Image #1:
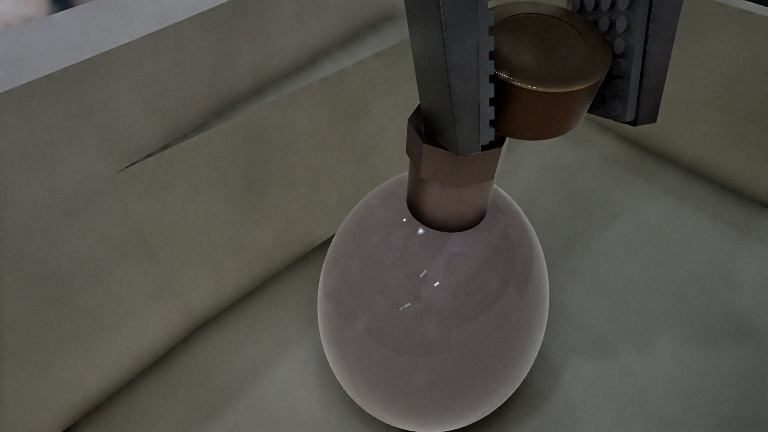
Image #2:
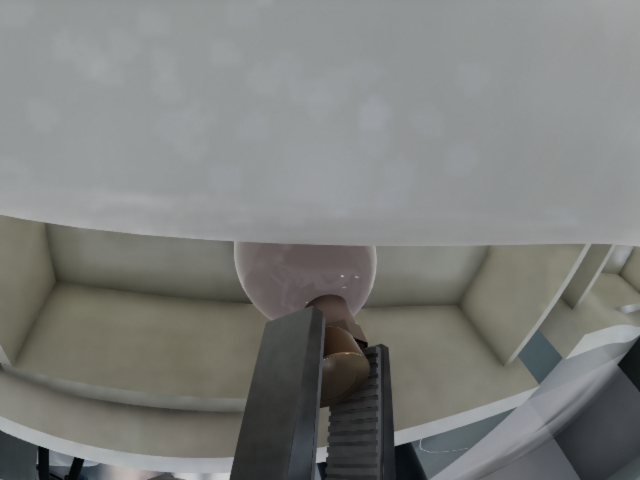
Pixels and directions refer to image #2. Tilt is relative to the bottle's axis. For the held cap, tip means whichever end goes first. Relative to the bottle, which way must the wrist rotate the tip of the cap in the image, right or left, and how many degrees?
Right, 8 degrees
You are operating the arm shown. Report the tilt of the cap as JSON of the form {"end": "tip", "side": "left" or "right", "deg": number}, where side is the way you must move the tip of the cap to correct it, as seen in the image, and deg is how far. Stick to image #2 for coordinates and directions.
{"end": "tip", "side": "right", "deg": 8}
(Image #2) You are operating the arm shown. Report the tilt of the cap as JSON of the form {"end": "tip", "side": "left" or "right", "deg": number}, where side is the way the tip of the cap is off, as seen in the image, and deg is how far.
{"end": "tip", "side": "left", "deg": 8}
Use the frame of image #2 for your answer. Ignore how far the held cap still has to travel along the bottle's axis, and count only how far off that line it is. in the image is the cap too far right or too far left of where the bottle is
too far left
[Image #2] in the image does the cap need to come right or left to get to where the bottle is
right
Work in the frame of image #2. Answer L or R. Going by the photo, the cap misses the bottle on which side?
L
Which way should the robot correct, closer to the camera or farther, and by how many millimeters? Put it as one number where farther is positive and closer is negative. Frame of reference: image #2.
+11.4 mm
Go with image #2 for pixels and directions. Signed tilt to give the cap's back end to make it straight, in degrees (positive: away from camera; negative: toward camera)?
+3°
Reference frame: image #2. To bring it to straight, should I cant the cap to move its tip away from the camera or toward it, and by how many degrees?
Tip toward the camera, 3°
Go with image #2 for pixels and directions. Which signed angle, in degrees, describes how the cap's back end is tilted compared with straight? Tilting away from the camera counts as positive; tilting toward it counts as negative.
-3°
